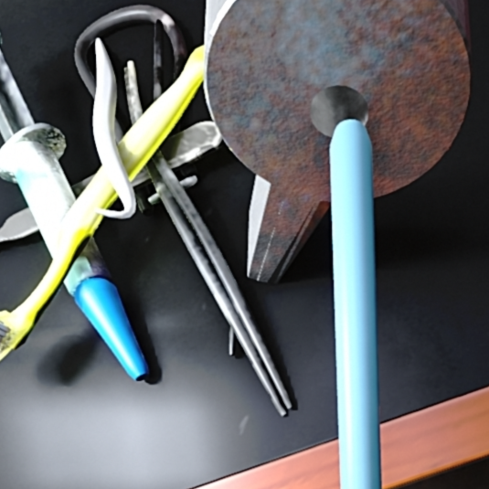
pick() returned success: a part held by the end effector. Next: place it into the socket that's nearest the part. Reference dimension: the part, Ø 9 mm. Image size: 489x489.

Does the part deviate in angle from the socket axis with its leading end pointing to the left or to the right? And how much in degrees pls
1.0° left
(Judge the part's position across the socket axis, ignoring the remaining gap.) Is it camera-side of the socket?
Yes.
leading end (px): [350, 132]
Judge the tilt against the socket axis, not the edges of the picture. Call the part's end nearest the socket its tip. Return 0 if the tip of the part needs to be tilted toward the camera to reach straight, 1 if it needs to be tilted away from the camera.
1
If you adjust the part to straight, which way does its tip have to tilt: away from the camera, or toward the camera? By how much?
Away from the camera, 3.8 degrees
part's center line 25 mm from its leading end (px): [353, 241]
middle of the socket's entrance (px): [339, 113]
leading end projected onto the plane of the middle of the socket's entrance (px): [350, 100]
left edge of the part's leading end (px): [332, 133]
